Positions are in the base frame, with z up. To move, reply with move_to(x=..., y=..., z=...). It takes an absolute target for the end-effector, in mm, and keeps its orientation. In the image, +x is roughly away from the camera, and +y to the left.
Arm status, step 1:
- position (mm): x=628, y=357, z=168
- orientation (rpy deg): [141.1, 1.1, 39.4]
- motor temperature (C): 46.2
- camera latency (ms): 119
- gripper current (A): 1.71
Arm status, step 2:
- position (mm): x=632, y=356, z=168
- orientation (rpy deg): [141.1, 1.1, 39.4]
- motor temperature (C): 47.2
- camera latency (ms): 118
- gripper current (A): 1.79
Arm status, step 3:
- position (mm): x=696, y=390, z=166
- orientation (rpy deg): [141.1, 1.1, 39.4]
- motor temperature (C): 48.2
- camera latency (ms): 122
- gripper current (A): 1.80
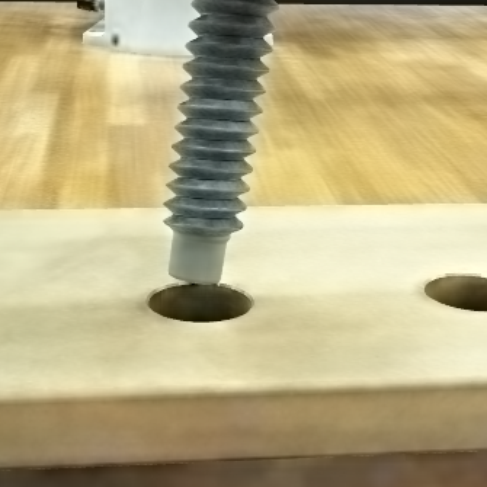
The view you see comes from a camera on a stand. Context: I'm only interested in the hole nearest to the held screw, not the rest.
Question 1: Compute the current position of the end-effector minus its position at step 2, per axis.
x=64, y=34, z=-2

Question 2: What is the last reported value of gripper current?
1.80 A

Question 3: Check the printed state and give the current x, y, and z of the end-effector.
x=696, y=390, z=166

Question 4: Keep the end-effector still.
move_to(x=696, y=390, z=166)
